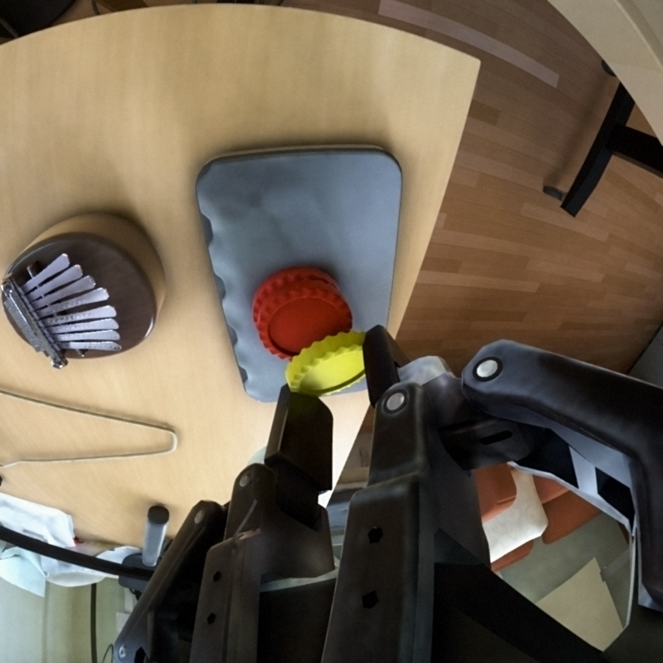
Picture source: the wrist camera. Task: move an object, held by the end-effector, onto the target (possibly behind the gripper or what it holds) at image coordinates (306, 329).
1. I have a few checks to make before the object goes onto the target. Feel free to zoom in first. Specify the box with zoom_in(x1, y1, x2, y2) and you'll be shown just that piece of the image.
zoom_in(230, 250, 470, 490)
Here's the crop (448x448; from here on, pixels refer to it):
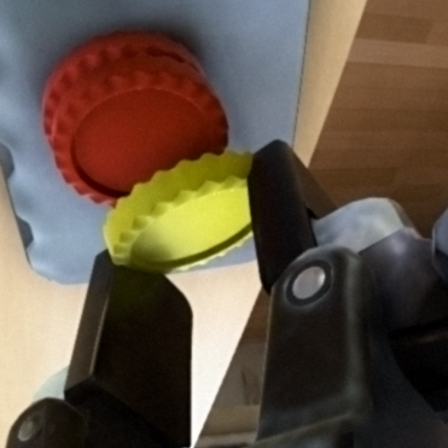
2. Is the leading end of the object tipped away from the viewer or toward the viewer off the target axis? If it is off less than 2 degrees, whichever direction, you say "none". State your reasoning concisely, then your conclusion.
If it were straight, the object would be seen about 47° from end-on
It's seen about 65° from end-on
Its back end leans 65 - 47 = 18° away from the viewer, so its leading end points toward the viewer
=> toward
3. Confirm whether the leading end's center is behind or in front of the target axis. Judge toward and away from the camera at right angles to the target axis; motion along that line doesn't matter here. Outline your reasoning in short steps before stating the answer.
Leading end at x=188, y=204, target at x=142, y=148
Gap along the axis ≈ 8.2 mm
Pushed straight on, it lands at x=180, y=173
Its miss has a component of 32.7 px away from the viewer
Scale that way ≈ 4.05 px/mm
Offset = 32.7 / 4.05 = 8.1 mm
=> behind
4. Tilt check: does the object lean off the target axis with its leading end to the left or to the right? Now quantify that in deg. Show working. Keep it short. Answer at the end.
Leading end at x=188, y=204
10 mm back along its center line: x=209, y=252
If it were straight, that would be at x=199, y=246
The difference has a component of 9.1 px to the right
At about 5.91 px/mm, that's 9.1 / 5.91 = 1.5 mm
Its back end leans asin(1.5 / 10) = 9° that way, so its leading end points to the left
=> 9 degrees left
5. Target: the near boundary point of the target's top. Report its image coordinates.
x=124, y=75
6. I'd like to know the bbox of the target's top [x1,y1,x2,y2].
[52, 73, 229, 211]
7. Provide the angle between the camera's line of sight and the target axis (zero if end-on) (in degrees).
41
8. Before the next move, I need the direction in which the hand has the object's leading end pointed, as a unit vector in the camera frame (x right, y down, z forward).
[-0.36, -0.79, 0.50]
